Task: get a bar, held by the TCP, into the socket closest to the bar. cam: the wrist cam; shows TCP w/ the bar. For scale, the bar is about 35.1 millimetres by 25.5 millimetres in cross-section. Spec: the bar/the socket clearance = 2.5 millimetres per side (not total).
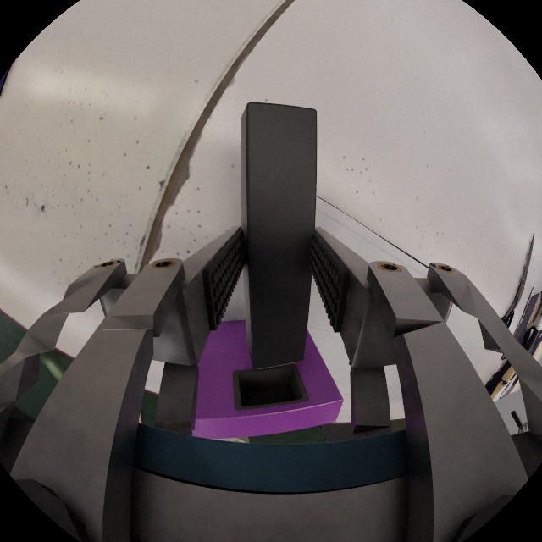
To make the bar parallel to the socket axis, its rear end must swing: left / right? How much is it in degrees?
left, 1 degree
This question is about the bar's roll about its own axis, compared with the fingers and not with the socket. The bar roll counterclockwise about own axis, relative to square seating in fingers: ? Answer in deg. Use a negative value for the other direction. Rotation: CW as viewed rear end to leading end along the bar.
16
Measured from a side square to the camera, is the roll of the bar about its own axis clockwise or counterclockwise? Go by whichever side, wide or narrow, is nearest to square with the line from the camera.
counterclockwise
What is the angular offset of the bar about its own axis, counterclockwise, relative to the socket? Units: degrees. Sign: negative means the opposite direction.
5
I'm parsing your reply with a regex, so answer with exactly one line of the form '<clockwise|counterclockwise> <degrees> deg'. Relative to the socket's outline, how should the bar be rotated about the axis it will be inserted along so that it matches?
clockwise 5 deg
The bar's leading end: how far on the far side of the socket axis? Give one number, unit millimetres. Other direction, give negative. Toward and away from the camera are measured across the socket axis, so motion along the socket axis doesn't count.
19
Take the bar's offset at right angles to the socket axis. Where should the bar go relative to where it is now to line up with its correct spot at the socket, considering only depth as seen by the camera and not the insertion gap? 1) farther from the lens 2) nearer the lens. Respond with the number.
2
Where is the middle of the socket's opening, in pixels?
(268, 385)
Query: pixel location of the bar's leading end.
(274, 354)
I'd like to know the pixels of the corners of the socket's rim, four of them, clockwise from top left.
(237, 372), (292, 366), (303, 398), (240, 406)
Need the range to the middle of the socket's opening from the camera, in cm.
16.0 cm
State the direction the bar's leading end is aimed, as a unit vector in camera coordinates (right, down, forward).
[0.00, 0.93, 0.36]
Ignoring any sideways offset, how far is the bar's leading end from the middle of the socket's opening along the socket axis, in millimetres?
13 mm
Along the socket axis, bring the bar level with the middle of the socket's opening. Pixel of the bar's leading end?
(274, 366)
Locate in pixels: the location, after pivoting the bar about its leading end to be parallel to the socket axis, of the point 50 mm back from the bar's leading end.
(274, 291)
